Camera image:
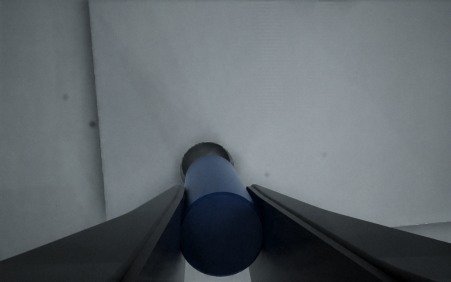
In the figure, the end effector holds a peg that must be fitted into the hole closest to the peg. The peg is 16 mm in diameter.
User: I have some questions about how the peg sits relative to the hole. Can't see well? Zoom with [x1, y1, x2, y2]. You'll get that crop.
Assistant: [130, 130, 270, 270]
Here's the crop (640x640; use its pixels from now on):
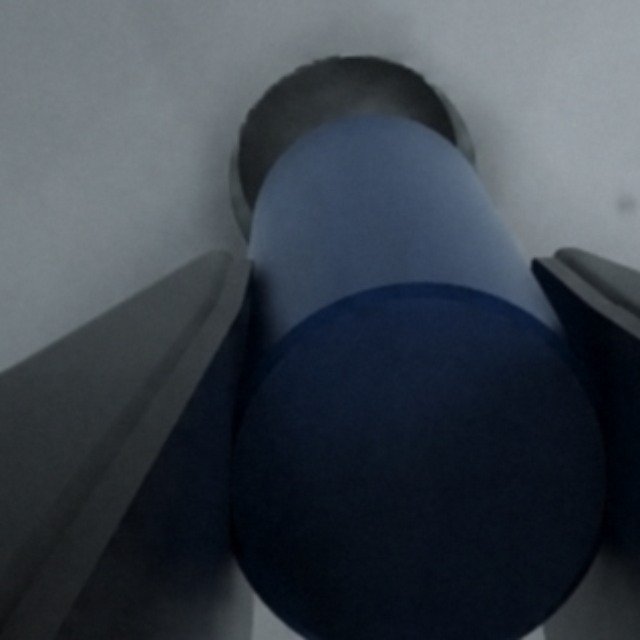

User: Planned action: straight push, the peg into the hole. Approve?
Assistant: Not yet. Tilt the peg's back end 4° toward the top of the picture, pivoting on its leading end. Move the peg 1.1 mm to the left and 3.2 mm toward the top of the picture. Then slide it straight in.
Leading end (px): (371, 230)
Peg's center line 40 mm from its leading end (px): (406, 408)
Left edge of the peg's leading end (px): (252, 231)
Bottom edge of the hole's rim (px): (353, 301)
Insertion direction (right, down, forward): [-0.08, -0.03, 1.00]
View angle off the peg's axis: 12°
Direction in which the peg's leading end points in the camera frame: [-0.07, -0.10, 0.99]
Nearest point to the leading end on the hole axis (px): (354, 183)
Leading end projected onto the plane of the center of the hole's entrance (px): (370, 224)
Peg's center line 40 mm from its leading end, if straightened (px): (406, 350)
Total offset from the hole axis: 3.4 mm
